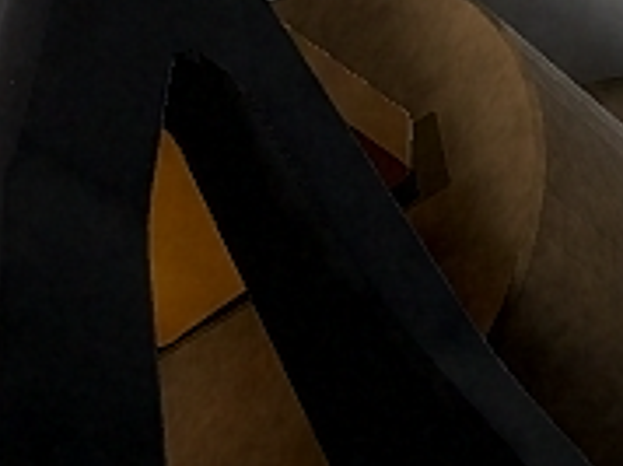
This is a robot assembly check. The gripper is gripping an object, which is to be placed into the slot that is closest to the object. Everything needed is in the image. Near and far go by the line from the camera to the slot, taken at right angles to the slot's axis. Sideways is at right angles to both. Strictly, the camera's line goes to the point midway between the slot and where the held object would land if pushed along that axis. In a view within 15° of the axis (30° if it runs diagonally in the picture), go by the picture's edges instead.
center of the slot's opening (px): x=263, y=255
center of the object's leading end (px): x=285, y=238
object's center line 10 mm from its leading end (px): x=175, y=164
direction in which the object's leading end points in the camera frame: [0.67, 0.53, 0.51]
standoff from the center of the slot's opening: 2.9 mm
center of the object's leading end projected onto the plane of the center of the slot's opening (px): x=311, y=256
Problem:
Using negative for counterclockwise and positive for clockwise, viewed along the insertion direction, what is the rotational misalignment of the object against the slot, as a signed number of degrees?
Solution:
+4°
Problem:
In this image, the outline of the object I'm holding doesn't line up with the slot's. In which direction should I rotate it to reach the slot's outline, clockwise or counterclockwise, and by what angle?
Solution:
Counterclockwise, 4°.
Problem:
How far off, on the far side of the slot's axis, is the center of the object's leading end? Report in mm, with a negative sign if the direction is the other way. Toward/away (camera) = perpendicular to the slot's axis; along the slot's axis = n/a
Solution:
-4.3
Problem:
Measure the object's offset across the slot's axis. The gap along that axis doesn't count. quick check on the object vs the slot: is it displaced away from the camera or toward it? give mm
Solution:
toward the camera, 4.3 mm
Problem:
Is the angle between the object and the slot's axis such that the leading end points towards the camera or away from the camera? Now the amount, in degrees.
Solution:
towards, 12°
